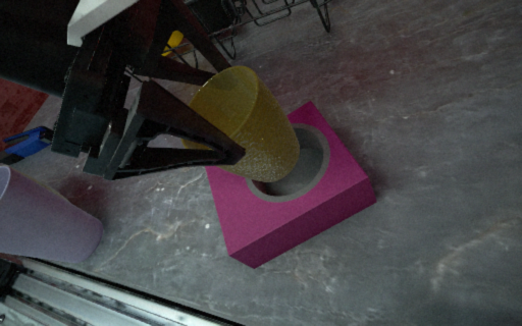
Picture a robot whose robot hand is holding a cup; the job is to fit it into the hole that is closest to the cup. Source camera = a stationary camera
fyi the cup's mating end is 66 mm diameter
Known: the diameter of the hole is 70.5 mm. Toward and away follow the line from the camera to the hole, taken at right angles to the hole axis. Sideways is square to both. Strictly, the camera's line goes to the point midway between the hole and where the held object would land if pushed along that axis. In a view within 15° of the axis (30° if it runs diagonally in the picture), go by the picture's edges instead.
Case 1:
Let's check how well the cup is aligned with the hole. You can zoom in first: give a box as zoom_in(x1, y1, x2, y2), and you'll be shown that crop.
zoom_in(180, 70, 350, 240)
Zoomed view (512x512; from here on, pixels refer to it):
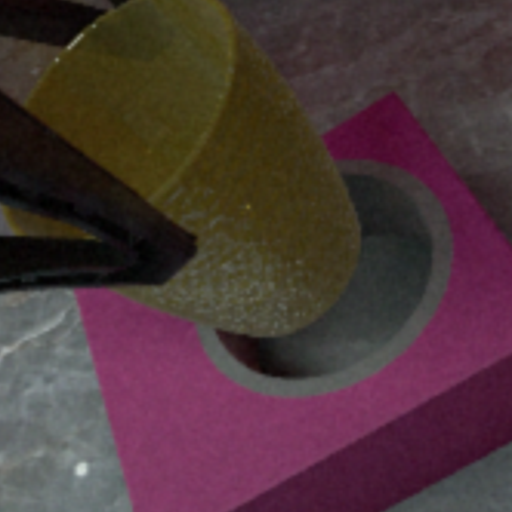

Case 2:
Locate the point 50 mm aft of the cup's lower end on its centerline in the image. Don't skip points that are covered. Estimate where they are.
x=184, y=175

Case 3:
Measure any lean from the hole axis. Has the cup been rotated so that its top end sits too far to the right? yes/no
no

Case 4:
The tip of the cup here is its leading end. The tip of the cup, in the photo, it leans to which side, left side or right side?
right

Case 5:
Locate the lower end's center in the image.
x=287, y=261

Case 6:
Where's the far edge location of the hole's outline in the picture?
x=263, y=202

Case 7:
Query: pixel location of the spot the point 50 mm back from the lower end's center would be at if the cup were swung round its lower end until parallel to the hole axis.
x=209, y=159

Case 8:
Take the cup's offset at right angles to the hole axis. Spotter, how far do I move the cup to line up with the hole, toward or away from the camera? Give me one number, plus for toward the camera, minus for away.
+6.3 mm

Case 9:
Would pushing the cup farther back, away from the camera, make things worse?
Yes

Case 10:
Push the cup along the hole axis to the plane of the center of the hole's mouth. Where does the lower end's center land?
x=292, y=267

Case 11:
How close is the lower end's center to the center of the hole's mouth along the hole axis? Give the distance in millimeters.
3.6 mm
